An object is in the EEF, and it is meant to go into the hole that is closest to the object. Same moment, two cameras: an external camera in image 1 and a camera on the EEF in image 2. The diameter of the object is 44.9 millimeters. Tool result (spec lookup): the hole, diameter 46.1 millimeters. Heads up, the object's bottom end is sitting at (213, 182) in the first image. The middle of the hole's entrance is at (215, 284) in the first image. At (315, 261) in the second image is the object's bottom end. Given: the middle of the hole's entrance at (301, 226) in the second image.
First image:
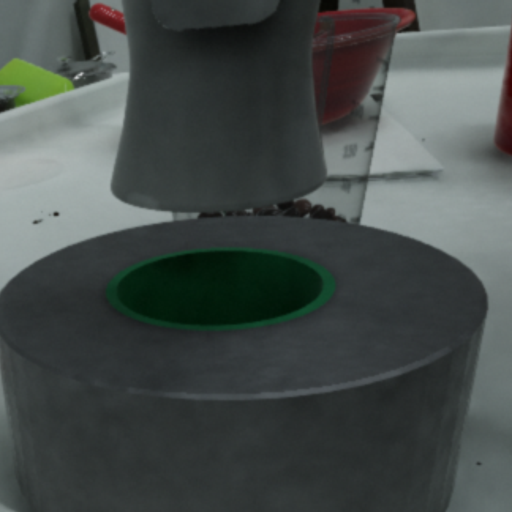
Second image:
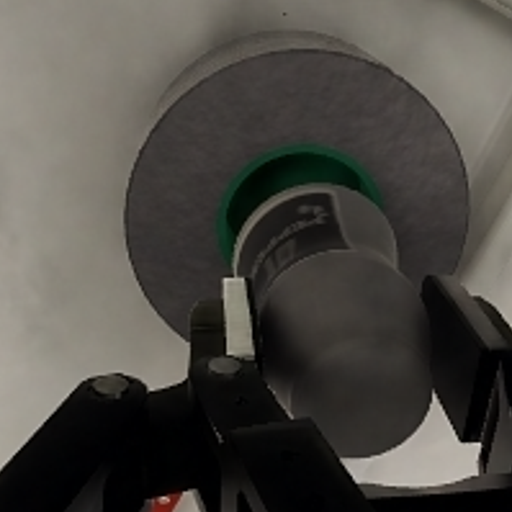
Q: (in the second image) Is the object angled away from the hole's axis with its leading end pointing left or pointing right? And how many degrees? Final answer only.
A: left, 1°
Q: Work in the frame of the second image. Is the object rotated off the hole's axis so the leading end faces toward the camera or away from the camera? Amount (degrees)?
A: away, 1°
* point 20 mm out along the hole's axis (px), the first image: (215, 201)
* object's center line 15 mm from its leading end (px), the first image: (215, 112)
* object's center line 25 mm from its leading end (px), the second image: (329, 303)
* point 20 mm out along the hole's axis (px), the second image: (310, 253)
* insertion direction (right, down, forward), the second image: [0.00, -0.36, 0.93]
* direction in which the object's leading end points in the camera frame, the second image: [0.00, -0.34, 0.94]
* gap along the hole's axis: 24.6 mm
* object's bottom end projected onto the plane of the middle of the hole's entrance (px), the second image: (304, 227)
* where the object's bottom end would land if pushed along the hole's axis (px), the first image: (213, 285)
